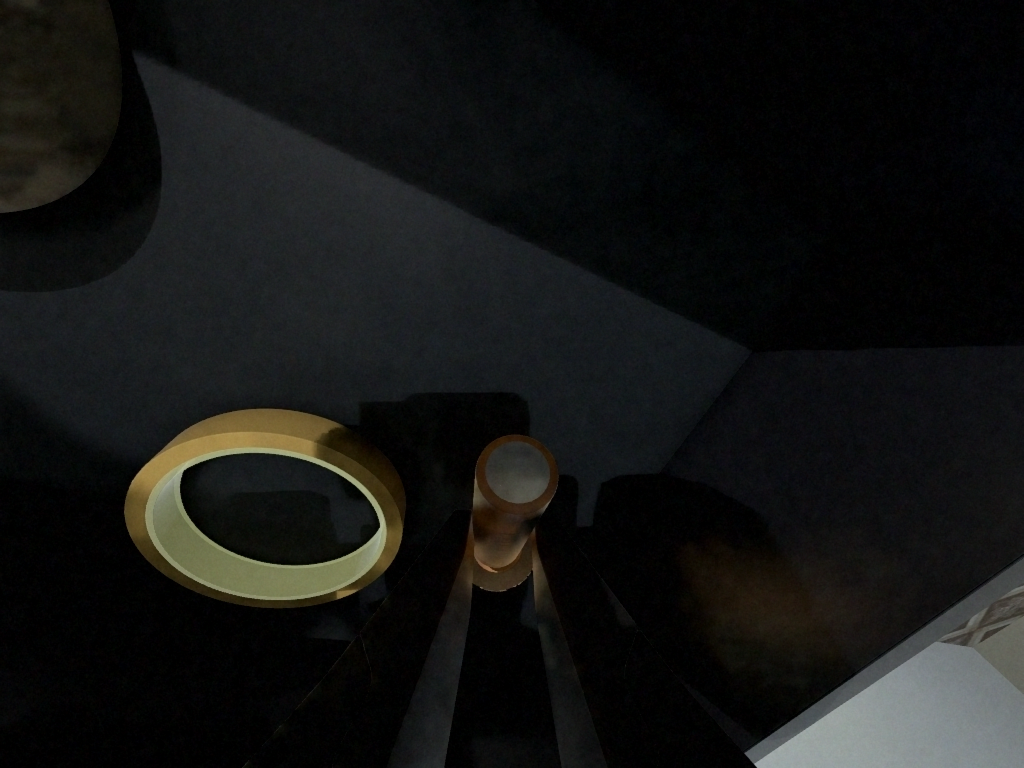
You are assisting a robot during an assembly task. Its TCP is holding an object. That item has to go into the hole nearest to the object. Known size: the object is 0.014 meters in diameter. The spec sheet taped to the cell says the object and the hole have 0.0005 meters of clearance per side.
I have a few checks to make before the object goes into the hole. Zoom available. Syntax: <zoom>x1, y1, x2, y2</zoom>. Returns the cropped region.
<zoom>440, 500, 560, 620</zoom>
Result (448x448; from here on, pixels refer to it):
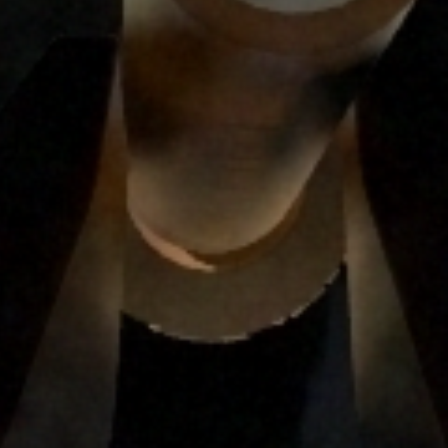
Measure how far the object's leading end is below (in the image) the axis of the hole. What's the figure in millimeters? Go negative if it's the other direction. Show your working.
Leading end at (208, 153), hole at (214, 165)
Gap along the axis ≈ 9.7 mm
Pushed straight in, it lands at (216, 162)
Its miss has a component of 3.2 px toward the top of the picture
Scale that way ≈ 13.51 px/mm
Offset = 3.2 / 13.51 = 0.2 mm
So: -0.2
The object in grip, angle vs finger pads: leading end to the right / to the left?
Left
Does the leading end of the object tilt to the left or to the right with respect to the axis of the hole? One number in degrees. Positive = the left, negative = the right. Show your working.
Leading end at (208, 153)
30 mm back along its center line: (247, 29)
If it were straight, that would be at (172, 111)
The difference has a component of 72.8 px to the right
At about 17.9 px/mm, that's 72.8 / 17.9 = 4.1 mm
Its back end leans asin(4.1 / 30) = 8° that way, so its leading end points to the left
So: 8
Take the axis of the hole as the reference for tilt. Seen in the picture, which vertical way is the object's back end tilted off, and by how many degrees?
Up, 8°
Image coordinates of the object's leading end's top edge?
(209, 57)
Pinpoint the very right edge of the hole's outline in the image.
(308, 165)
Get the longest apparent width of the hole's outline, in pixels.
203
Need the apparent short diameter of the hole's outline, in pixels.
185
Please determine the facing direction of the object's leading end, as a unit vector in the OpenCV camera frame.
[-0.11, 0.58, 0.81]
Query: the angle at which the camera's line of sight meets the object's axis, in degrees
13
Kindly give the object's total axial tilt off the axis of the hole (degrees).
12
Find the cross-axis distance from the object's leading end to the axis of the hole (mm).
0.3
